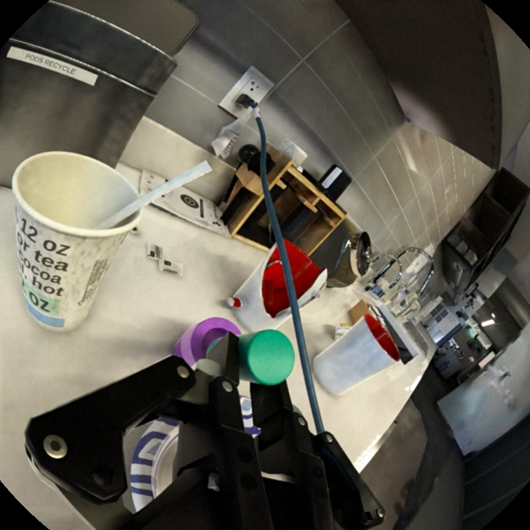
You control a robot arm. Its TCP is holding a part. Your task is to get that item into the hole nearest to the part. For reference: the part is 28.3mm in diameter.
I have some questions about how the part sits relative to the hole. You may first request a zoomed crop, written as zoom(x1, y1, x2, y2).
zoom(140, 300, 270, 430)
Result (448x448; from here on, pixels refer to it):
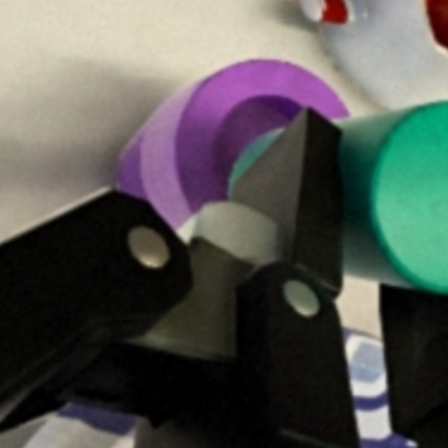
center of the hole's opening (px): (272, 157)
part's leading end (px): (292, 195)
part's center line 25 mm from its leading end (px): (346, 196)
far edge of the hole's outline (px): (329, 152)
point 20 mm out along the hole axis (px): (306, 152)
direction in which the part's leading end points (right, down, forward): [-0.53, 0.33, 0.78]
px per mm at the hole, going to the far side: 4.0
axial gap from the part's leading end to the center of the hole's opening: 0.0214 m
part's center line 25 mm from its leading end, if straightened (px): (345, 193)
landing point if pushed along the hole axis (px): (256, 196)

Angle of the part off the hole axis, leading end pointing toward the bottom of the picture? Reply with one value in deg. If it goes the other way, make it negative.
-1

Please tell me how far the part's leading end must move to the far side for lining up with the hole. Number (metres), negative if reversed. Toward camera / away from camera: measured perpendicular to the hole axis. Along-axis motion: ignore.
0.0048

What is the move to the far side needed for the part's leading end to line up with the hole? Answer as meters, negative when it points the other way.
0.0048
